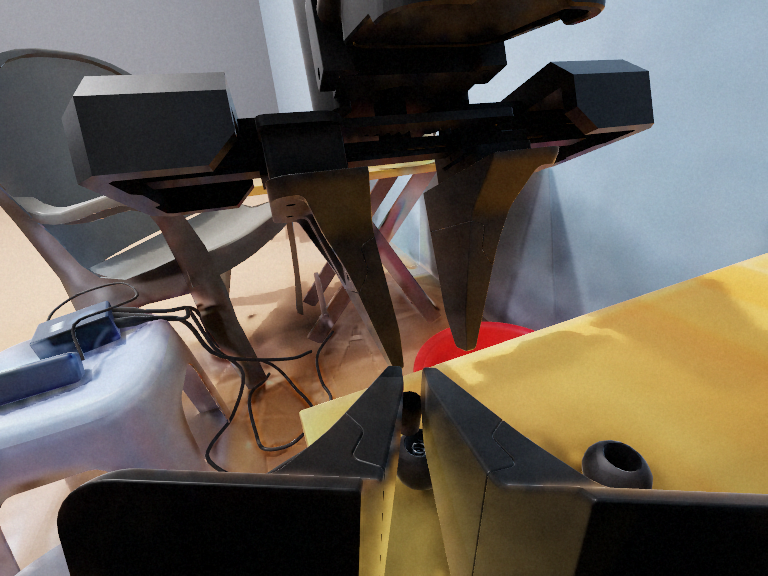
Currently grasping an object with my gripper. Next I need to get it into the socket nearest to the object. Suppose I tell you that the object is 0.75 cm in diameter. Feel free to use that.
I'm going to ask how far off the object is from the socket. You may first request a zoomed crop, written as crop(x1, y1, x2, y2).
crop(370, 370, 470, 470)
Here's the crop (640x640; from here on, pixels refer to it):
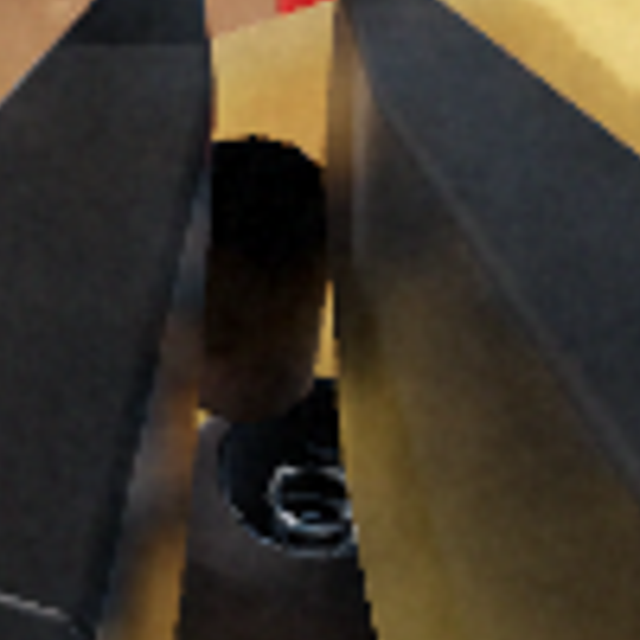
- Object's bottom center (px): (239, 360)
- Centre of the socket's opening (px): (317, 468)
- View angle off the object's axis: 36°
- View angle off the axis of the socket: 38°
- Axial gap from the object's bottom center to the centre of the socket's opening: 0.27 cm
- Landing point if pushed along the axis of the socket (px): (241, 397)
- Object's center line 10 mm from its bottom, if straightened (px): (232, 214)
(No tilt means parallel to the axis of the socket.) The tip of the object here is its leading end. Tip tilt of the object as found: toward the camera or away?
As found, the tip is tilted 5° away from the camera.
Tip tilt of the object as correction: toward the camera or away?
As correction, the tip should be tilted 5° toward the camera.
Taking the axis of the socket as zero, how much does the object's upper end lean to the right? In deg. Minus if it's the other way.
+6
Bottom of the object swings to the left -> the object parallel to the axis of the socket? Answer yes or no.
No
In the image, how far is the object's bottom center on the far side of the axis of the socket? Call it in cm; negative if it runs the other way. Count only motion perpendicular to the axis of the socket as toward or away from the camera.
+0.42
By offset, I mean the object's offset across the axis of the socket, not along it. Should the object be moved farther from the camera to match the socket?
No
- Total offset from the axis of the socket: 0.55 cm
